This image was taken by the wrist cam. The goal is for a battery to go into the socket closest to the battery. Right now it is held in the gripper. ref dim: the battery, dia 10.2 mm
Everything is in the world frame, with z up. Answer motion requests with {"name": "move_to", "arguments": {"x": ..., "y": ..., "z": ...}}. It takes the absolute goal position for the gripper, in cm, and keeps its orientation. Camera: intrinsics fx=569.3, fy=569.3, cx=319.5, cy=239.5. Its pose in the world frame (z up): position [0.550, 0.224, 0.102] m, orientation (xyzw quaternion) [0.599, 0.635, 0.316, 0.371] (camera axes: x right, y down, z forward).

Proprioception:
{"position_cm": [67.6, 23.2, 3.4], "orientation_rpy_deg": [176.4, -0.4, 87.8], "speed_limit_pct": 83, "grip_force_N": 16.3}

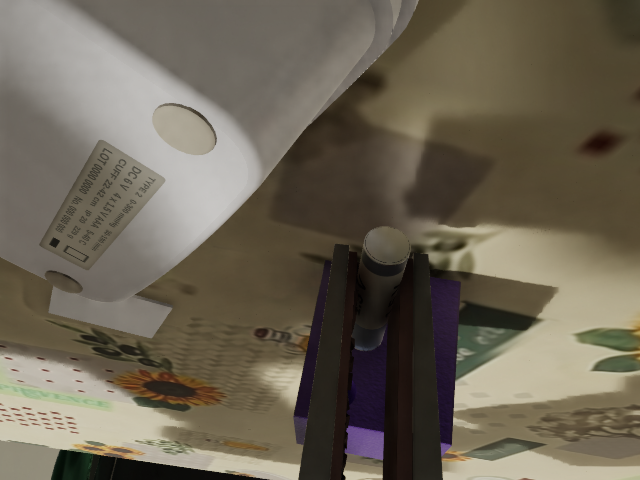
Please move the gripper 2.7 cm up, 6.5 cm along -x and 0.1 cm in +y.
{"name": "move_to", "arguments": {"x": 61.1, "y": 23.3, "z": 6.1}}

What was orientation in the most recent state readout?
[176.4, -0.4, 87.8]

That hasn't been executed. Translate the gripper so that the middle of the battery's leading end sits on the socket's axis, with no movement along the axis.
{"name": "move_to", "arguments": {"x": 67.6, "y": 22.7, "z": 4.0}}
